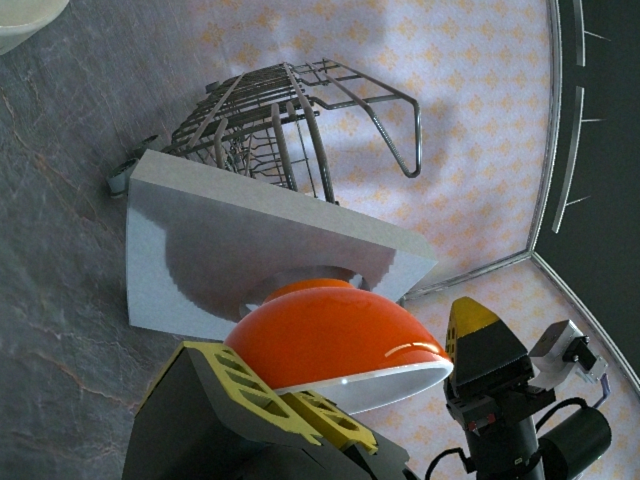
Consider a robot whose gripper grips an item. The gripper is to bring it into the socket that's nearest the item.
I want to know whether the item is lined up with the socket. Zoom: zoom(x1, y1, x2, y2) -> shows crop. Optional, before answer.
zoom(160, 140, 460, 440)
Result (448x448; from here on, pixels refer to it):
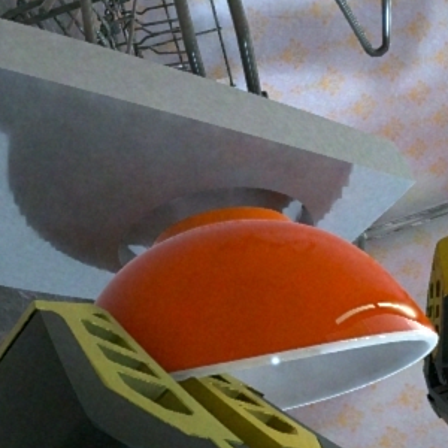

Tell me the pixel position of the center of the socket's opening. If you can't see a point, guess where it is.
[218, 250]

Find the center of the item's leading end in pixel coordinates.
[224, 246]

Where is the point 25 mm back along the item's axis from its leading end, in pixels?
[236, 309]

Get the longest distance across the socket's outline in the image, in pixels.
197

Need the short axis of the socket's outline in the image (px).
103

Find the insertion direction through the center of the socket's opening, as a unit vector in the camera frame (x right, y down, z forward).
[-0.19, -0.70, 0.69]

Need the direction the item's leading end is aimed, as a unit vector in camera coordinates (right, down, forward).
[-0.17, -0.74, 0.65]

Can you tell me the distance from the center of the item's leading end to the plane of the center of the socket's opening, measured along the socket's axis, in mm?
12.9

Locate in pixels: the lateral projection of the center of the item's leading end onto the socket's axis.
[223, 277]

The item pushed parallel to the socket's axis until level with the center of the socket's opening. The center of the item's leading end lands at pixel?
[219, 218]

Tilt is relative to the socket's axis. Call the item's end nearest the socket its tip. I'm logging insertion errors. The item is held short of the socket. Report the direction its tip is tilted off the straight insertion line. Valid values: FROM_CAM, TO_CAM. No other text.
TO_CAM

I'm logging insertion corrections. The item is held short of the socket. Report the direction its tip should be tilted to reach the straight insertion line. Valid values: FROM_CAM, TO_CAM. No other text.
FROM_CAM

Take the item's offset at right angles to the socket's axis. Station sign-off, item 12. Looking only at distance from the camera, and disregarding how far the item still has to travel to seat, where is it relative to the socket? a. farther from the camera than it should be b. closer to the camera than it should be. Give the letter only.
b

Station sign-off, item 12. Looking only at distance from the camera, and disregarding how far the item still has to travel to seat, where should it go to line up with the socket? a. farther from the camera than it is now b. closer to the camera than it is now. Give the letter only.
a
